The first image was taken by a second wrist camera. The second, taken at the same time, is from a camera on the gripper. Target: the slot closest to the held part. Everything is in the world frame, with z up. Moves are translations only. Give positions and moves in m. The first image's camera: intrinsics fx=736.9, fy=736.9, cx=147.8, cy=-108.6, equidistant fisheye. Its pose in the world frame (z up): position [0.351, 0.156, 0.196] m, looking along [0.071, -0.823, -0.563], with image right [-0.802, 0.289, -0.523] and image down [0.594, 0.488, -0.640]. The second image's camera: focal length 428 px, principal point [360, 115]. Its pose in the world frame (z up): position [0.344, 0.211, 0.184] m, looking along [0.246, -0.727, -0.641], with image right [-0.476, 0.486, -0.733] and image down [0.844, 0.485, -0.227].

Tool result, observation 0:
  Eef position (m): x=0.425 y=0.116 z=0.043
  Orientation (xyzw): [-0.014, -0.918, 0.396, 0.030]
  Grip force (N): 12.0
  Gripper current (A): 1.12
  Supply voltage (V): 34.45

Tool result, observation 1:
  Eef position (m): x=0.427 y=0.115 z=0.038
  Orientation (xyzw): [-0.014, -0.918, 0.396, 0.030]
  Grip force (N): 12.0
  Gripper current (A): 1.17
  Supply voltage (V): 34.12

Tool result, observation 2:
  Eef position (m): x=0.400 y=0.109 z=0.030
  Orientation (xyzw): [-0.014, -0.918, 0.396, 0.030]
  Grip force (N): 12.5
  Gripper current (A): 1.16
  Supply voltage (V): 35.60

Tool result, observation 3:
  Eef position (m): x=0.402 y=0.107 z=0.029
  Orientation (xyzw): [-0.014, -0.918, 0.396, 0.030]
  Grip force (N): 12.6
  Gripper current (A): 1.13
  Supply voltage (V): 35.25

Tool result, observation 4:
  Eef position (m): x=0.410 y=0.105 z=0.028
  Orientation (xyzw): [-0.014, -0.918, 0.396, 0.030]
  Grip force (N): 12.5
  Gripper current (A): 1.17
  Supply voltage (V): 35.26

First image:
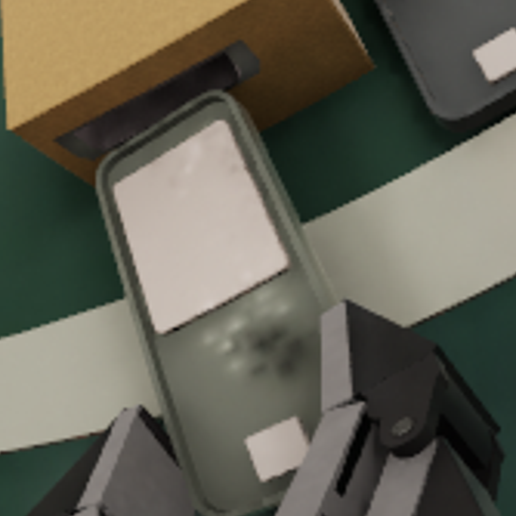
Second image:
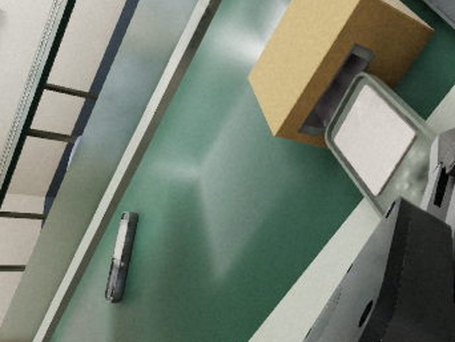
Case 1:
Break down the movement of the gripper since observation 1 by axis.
x=-0.017 y=-0.010 z=-0.010
